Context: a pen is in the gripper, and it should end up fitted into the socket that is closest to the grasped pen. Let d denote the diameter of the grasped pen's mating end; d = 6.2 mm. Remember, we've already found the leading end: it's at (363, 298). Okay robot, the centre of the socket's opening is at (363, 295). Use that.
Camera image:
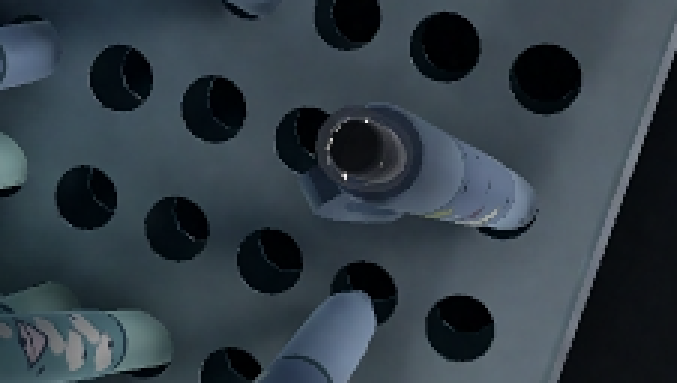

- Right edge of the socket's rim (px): (398, 297)
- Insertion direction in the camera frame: [0.22, -0.14, 0.97]
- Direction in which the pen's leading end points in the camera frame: [0.27, -0.17, 0.95]
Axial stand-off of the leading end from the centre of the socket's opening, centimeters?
Unclear when looking along the axis: probably 0.00 to 2.70 cm. A look from the side would settle it.
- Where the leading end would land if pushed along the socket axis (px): (365, 294)
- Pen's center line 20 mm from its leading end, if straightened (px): (346, 326)
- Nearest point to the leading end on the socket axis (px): (361, 299)
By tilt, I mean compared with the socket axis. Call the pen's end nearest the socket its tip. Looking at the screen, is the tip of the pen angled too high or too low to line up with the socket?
Too high
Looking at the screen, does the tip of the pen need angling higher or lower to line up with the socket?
Lower
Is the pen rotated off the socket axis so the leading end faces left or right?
Right
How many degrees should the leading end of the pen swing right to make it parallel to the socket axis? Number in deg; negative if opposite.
-3.0
